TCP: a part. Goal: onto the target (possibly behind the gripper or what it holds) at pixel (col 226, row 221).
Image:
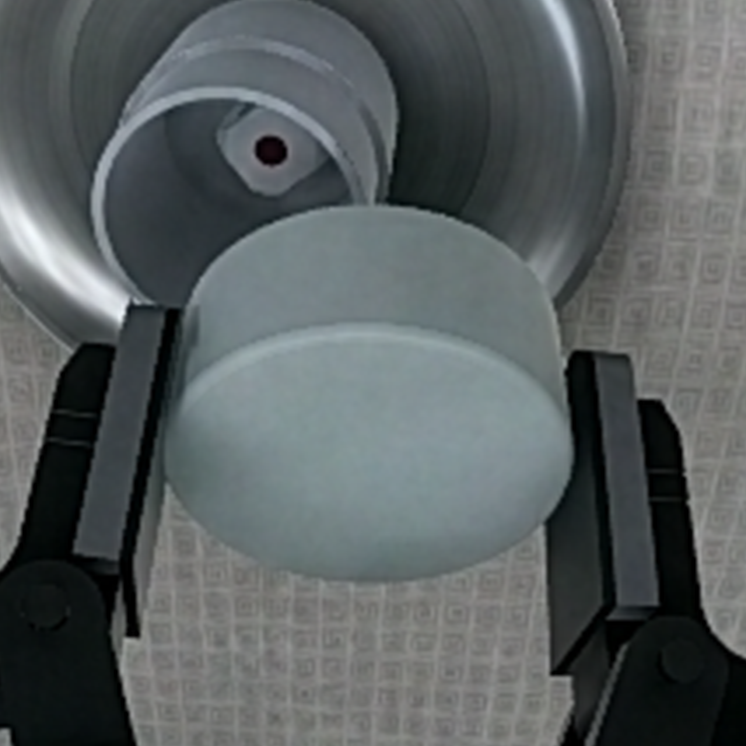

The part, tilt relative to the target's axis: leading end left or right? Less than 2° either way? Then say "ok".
left
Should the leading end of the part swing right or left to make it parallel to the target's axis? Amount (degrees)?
7° right
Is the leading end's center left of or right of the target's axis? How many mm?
25.5 mm right
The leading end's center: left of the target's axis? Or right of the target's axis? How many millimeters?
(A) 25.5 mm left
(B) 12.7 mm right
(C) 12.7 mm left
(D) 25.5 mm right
D
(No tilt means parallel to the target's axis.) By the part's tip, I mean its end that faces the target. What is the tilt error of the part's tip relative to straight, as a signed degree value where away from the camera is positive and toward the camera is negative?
-14°
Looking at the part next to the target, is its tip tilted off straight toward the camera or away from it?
Its tip is tilted off toward the camera.
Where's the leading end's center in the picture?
(370, 349)
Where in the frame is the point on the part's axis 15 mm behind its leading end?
(367, 433)
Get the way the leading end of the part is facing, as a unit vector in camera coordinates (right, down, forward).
[0.09, -0.64, 0.76]
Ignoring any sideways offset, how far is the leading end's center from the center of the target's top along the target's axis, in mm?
28.1 mm
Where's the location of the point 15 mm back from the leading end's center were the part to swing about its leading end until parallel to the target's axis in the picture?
(361, 409)
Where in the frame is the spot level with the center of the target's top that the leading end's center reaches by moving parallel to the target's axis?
(383, 258)
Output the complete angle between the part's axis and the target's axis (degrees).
16
